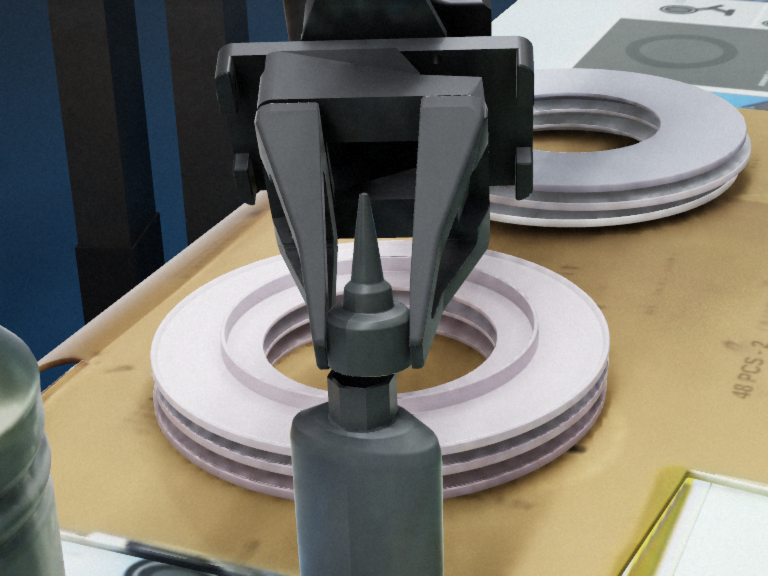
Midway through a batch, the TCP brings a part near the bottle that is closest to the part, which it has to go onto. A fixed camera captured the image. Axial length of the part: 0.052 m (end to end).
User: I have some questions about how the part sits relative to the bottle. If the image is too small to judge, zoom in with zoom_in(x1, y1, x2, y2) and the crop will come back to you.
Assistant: zoom_in(210, 120, 500, 410)
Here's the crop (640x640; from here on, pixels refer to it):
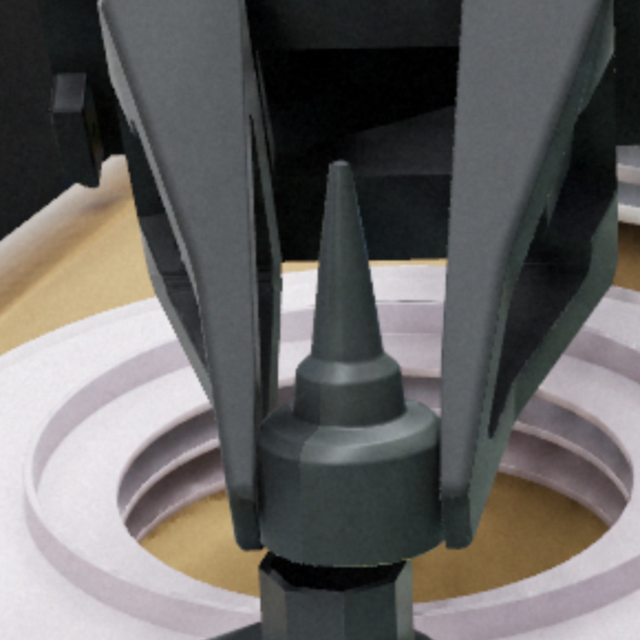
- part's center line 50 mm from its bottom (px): (340, 177)
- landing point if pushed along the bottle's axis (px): (355, 566)
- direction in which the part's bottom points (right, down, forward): [0.03, 0.95, 0.30]
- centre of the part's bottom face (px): (354, 534)
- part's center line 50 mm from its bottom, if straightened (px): (340, 194)
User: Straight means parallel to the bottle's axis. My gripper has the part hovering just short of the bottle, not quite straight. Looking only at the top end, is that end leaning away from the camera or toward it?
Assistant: Away from the camera.
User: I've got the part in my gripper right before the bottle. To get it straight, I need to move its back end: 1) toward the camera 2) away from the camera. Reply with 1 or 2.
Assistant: 1
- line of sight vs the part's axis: 70 degrees
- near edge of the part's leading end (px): (356, 568)
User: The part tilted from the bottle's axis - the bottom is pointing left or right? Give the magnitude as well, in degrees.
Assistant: 0 degrees
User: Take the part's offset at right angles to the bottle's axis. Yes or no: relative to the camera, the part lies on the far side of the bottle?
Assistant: No
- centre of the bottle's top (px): (334, 559)
